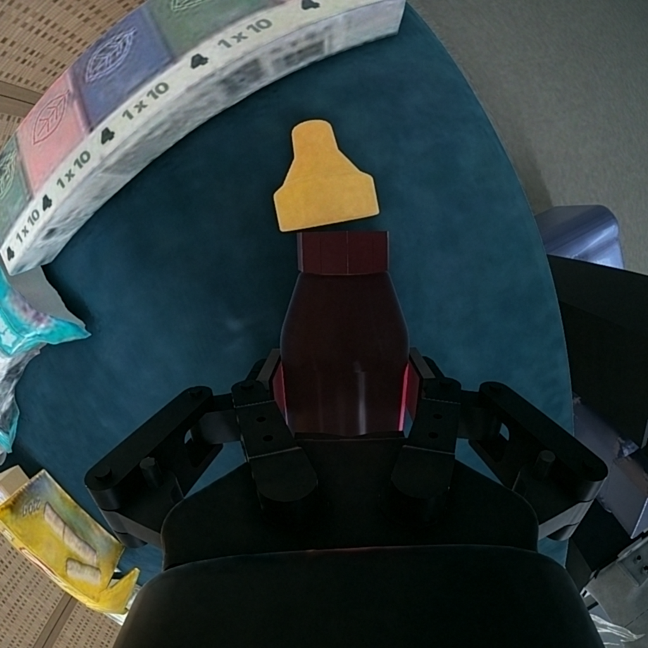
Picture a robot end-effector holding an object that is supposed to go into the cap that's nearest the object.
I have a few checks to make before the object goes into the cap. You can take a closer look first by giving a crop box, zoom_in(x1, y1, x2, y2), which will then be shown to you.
zoom_in(240, 130, 570, 460)
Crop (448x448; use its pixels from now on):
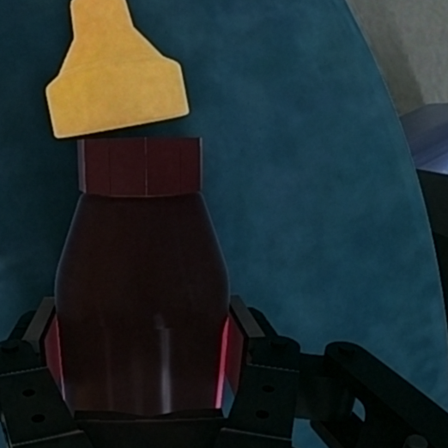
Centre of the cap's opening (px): (122, 125)
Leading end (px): (140, 137)
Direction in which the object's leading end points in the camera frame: [-0.03, -0.96, -0.28]
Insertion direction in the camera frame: [-0.19, -0.94, -0.27]
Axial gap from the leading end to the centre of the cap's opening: 5.0 mm
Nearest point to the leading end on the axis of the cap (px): (125, 140)
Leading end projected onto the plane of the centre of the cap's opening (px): (137, 121)
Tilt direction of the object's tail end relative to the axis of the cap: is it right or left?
Left
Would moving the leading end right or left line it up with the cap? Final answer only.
Left
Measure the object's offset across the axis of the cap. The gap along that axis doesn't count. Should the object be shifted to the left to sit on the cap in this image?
Yes
